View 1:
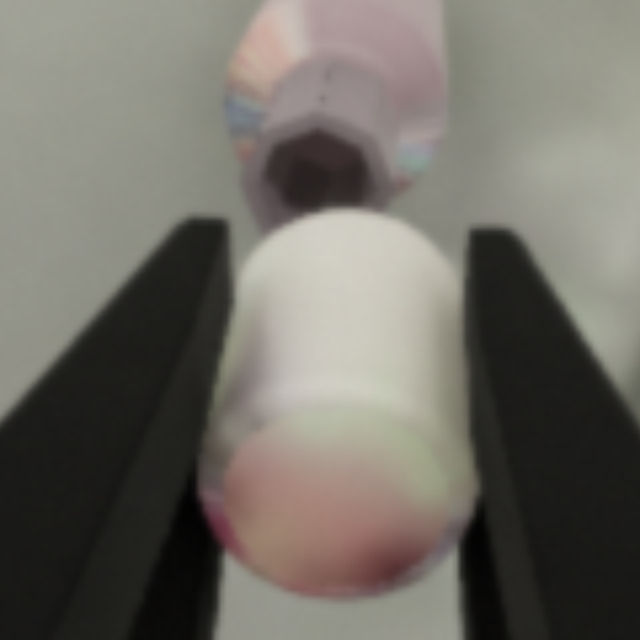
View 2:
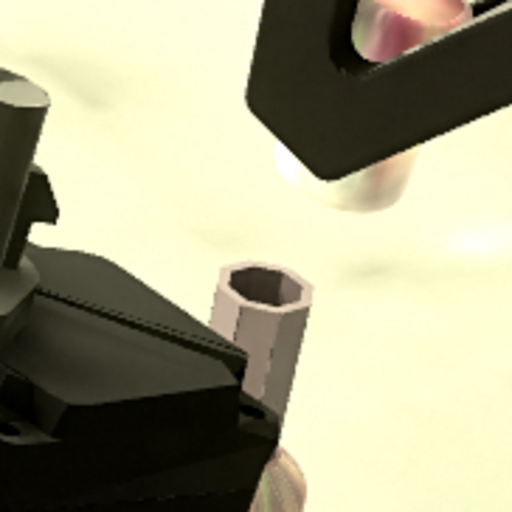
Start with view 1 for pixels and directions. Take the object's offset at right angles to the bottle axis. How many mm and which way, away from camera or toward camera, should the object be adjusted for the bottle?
4.1 mm toward the camera.

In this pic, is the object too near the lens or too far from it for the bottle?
Too far

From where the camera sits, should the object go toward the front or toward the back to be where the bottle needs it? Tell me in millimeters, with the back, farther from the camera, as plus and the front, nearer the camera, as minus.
-4.1 mm

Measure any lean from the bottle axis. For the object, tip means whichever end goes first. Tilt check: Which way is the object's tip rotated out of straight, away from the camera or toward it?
The tip is rotated 7° toward the camera.

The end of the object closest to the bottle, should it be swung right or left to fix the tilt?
It should be swung right.

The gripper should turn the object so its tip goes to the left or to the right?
So the tip goes to the right.

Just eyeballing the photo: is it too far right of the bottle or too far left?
It's too far right.
